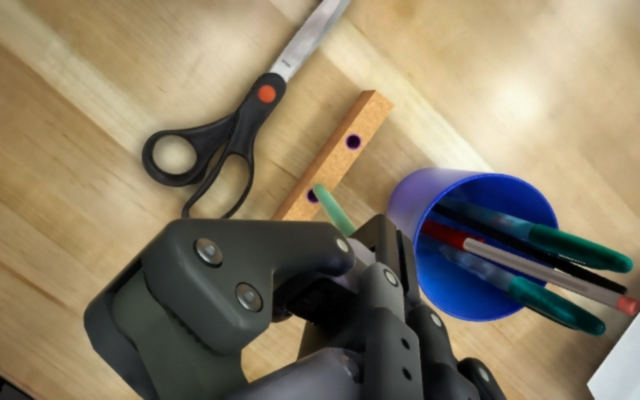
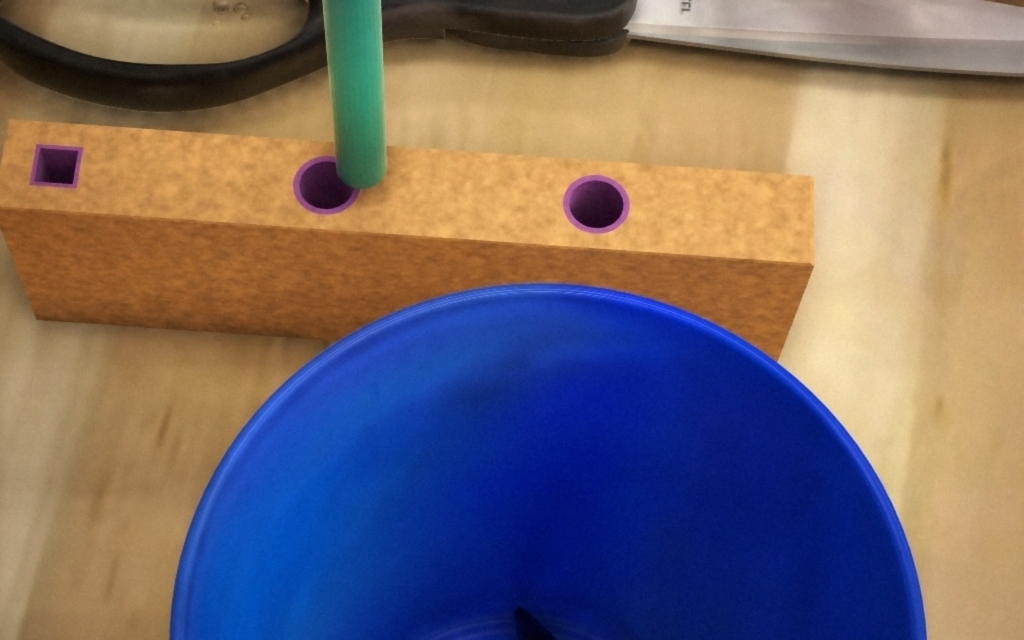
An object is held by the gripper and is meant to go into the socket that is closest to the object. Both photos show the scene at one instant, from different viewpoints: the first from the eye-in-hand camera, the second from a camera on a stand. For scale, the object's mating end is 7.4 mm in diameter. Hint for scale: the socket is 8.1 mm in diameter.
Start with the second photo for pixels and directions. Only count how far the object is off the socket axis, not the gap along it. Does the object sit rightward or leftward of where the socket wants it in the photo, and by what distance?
Rightward, 5.3 mm
